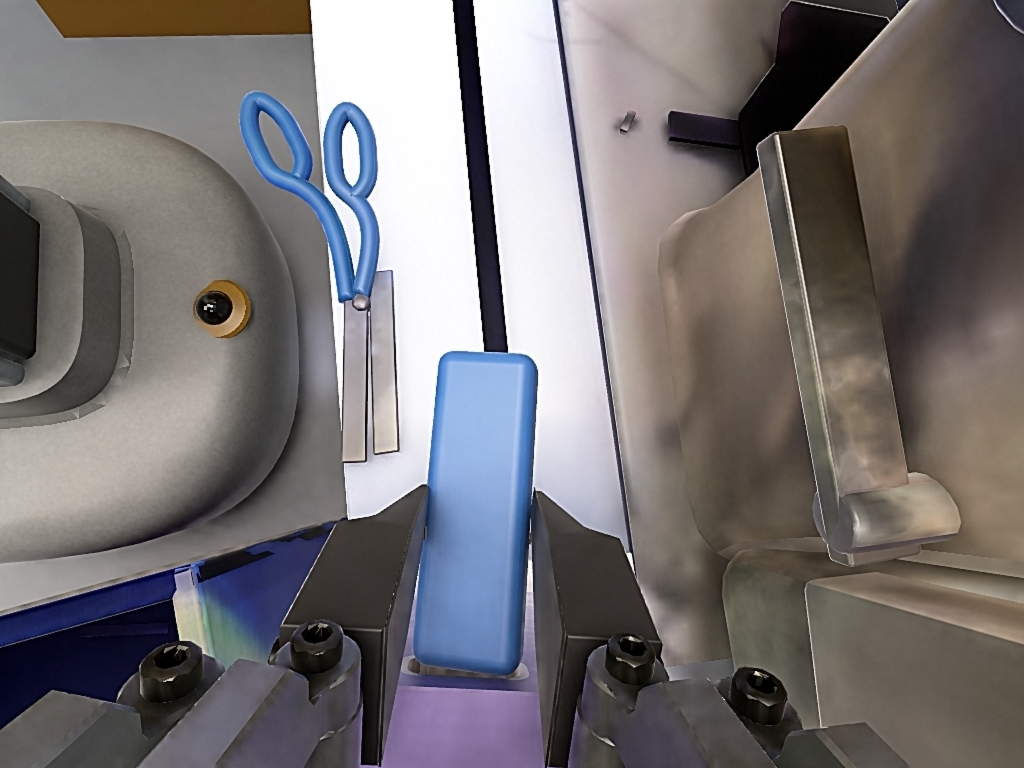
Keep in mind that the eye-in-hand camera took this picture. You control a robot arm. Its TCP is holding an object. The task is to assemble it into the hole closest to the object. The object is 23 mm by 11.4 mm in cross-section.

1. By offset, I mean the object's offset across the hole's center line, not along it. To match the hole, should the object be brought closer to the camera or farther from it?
Farther
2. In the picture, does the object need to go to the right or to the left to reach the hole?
It needs to go to the left.
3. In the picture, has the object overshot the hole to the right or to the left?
It has overshot to the right.
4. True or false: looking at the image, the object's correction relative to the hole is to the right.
False
